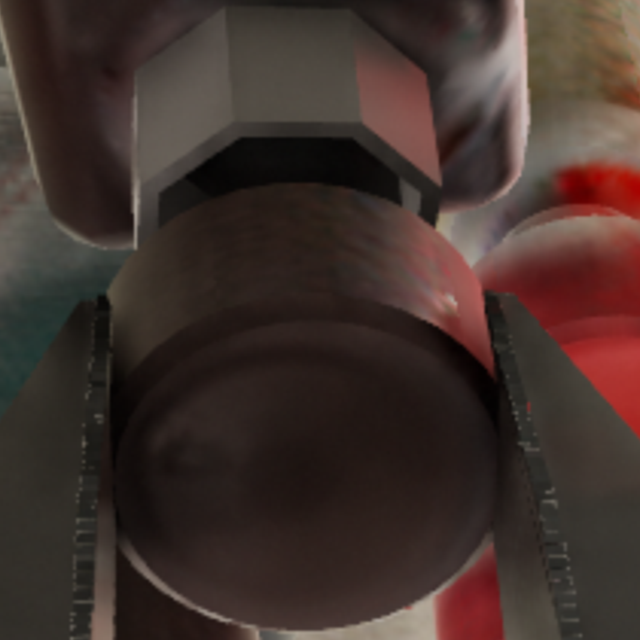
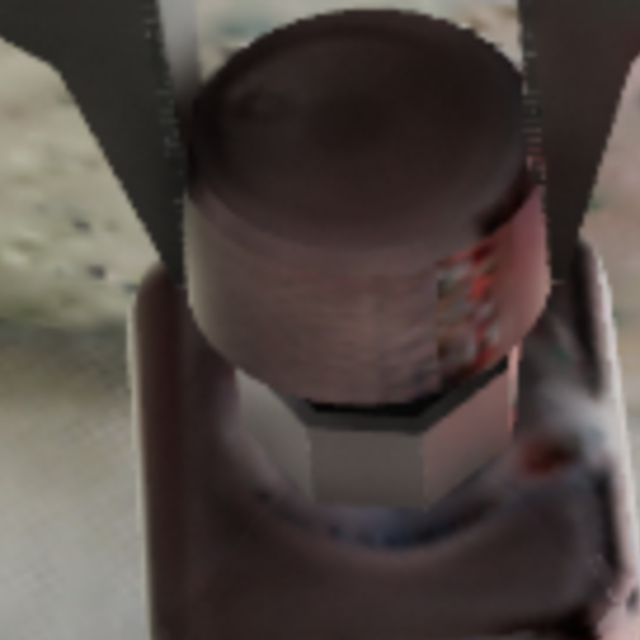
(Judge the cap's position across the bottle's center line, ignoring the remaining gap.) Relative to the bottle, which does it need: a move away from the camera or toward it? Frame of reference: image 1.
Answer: toward
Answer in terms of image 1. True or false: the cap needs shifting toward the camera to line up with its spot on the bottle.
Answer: True
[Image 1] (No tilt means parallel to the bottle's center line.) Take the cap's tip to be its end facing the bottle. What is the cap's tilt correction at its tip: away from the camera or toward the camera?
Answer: The tip needs 14° toward the camera.
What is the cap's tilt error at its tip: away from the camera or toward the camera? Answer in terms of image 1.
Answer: The tip is off by 14° away from the camera.
